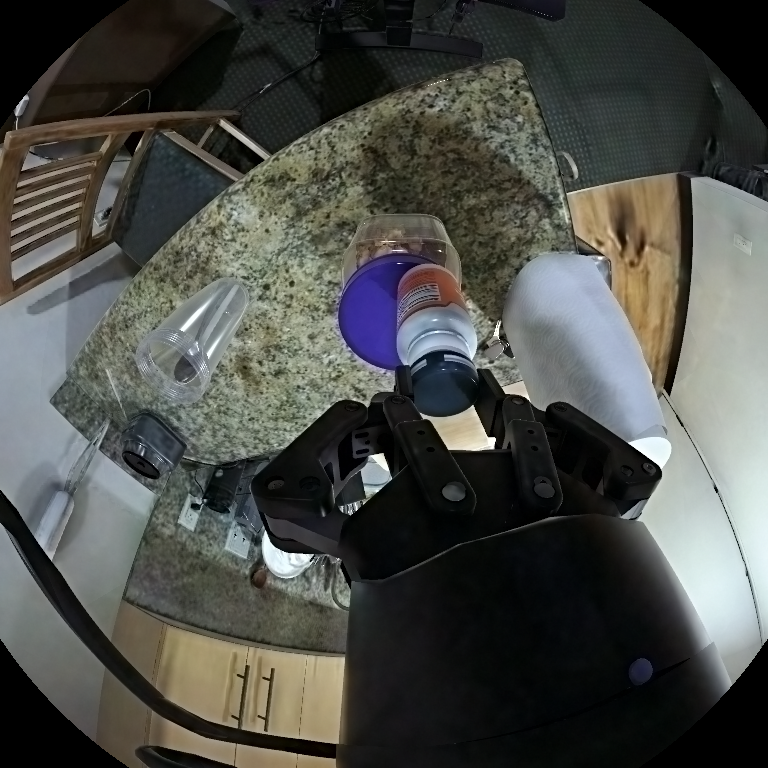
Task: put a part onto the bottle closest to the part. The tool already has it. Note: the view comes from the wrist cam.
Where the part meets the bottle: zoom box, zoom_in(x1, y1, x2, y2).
zoom_in(360, 300, 480, 420)
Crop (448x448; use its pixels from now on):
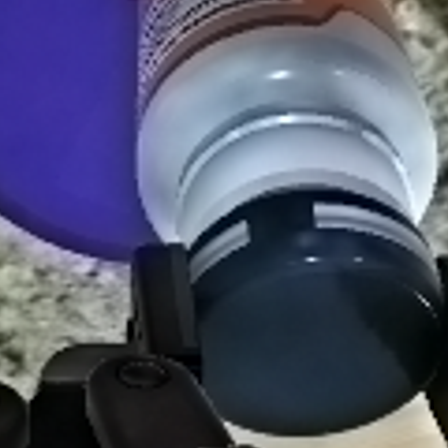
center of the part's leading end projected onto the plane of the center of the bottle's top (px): (302, 267)

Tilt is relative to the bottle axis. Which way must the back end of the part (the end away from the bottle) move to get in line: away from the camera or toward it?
Toward it

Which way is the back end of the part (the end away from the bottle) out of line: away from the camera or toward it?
Away from the camera
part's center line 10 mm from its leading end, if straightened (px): (311, 333)

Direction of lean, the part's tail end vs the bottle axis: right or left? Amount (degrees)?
right, 1 deg
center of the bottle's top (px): (302, 267)
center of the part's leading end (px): (305, 286)
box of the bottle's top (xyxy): [181, 168, 422, 354]
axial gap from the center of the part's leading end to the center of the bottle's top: 4.4 mm
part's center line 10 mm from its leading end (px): (312, 337)
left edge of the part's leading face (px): (175, 305)
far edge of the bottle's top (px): (314, 353)
